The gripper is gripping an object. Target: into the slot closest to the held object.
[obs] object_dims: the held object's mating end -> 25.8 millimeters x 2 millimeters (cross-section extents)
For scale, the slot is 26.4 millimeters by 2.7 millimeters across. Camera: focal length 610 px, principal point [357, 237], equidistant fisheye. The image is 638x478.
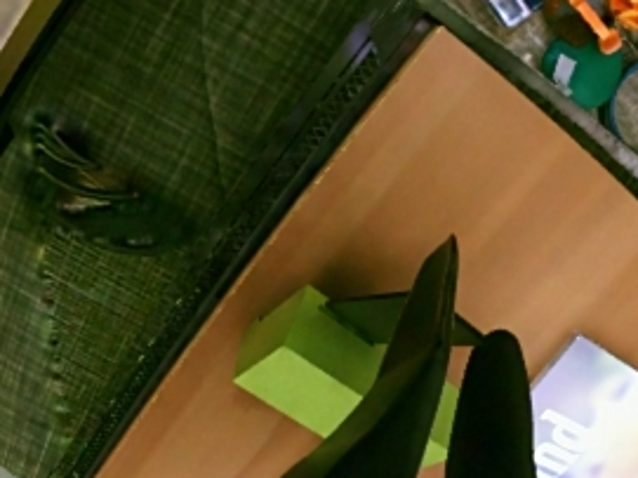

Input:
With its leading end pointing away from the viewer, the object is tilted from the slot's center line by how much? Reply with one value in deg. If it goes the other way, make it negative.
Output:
24
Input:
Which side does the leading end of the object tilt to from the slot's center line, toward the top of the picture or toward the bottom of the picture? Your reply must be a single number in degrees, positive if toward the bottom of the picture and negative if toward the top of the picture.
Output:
-13
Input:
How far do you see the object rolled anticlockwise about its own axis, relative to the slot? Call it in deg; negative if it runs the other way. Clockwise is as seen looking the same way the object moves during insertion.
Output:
-1
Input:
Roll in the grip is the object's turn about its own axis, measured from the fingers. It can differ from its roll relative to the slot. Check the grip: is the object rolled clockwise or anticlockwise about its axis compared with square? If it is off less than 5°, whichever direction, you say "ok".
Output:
ok
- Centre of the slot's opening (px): [347, 326]
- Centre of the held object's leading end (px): [350, 322]
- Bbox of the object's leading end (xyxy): [322, 300, 378, 343]
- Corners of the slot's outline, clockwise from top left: [319, 303], [375, 342], [373, 347], [317, 309]
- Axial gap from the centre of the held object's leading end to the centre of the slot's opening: 2.0 mm
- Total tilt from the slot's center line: 27°
